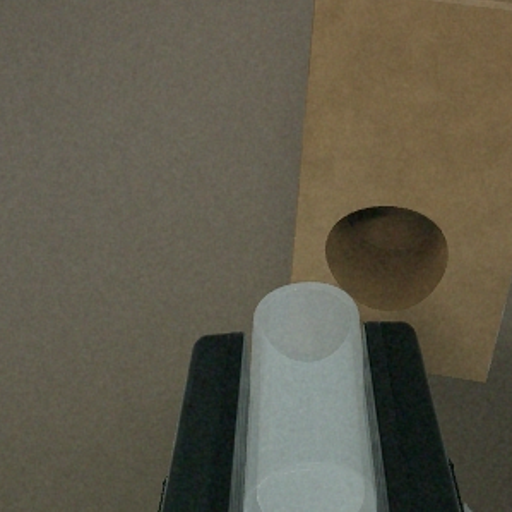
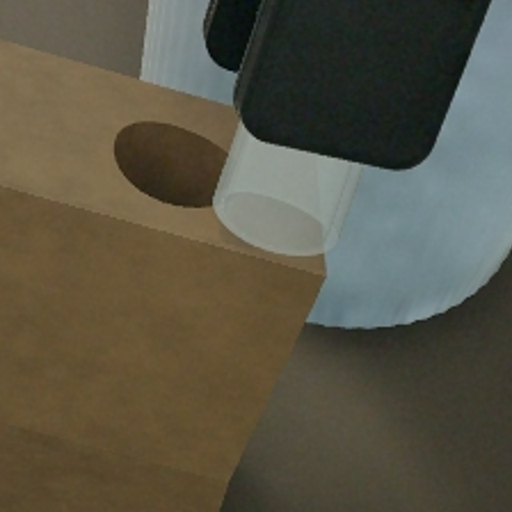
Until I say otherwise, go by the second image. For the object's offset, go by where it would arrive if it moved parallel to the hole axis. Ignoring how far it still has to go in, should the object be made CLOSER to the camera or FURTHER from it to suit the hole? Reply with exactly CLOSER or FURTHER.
FURTHER

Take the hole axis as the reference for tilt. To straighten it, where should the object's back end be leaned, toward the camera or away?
It should be leaned toward the camera.

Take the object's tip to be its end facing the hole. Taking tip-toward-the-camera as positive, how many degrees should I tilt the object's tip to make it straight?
-9.4 degrees

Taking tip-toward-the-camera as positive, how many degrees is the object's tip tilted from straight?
9.4 degrees

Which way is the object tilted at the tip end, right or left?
Right

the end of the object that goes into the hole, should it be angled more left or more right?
left

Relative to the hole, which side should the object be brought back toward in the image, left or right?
Left

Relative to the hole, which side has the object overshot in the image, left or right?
Right
